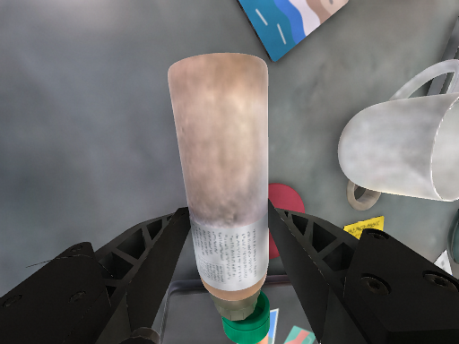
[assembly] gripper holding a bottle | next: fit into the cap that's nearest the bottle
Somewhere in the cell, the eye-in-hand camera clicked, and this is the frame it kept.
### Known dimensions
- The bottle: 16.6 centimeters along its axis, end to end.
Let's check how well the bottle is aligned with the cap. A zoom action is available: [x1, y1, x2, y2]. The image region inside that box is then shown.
[80, 124, 300, 344]
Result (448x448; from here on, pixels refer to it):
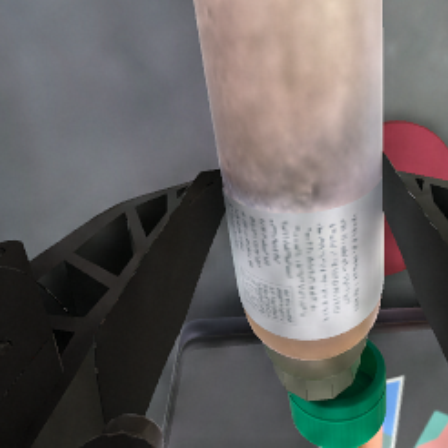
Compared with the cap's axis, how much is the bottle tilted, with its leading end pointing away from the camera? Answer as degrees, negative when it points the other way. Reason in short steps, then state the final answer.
If it were straight, the bottle would be seen about 52° from end-on
It's seen about 37° from end-on
Its back end leans 52 - 37 = 15° closer to the camera, so its leading end points farther from the camera
=> 15
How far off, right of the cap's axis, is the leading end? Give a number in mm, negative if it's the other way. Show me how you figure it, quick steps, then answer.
Leading end at [316, 353], cap at [334, 362]
Gap along the axis ≈ 6.6 mm
Pushed straight in, it lands at [317, 369]
Its miss has a component of 17.5 px left
Scale that way ≈ 2.45 px/mm
Offset = 17.5 / 2.45 = 7.1 mm
=> -7.1
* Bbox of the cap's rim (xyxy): [293, 333, 377, 399]
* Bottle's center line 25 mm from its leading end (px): [312, 304]
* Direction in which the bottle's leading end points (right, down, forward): [0.07, 0.95, 0.29]
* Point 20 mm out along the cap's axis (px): [331, 315]
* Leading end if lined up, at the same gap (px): [333, 347]
